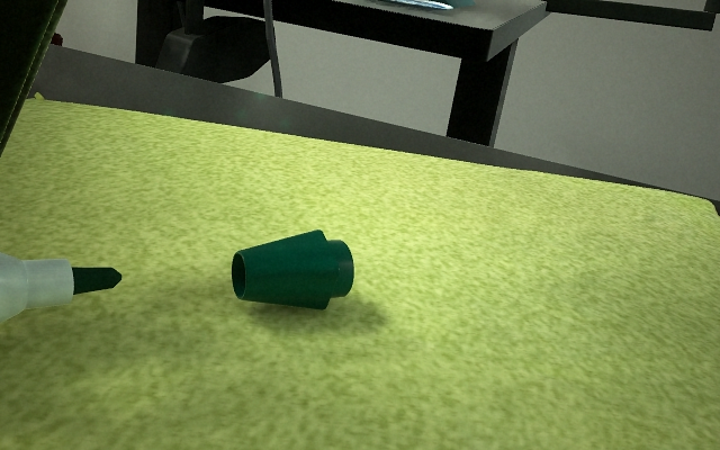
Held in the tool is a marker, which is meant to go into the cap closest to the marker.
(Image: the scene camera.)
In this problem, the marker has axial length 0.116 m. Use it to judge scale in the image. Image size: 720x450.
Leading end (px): (120, 276)
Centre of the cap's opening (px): (238, 275)
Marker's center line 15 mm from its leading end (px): (52, 282)
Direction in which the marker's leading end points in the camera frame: [0.78, -0.04, 0.62]

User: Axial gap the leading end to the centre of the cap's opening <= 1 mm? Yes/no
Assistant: No
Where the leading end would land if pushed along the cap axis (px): (241, 268)

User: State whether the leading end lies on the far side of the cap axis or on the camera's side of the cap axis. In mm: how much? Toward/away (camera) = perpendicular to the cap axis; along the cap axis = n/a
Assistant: 2.5 mm to the camera's side

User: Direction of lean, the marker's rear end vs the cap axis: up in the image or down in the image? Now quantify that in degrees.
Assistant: 1° down

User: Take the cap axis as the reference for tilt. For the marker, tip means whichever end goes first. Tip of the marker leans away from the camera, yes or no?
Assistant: Yes
